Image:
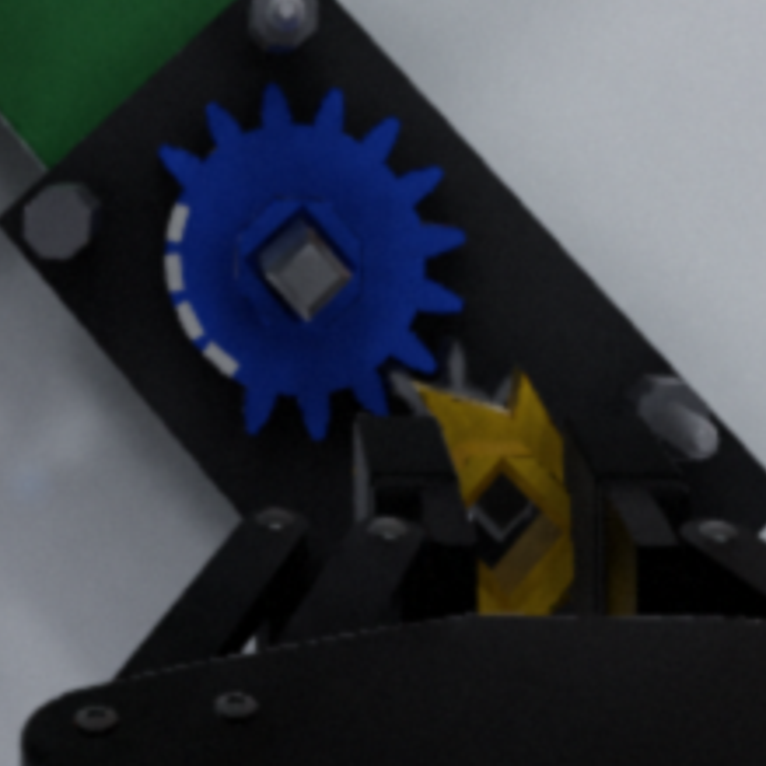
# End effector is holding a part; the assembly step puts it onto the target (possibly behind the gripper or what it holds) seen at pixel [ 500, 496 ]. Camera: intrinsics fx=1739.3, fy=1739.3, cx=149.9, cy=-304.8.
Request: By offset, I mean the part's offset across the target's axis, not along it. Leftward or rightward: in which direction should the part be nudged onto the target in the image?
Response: Rightward

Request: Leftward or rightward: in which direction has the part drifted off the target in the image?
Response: Leftward

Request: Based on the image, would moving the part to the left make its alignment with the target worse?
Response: Yes
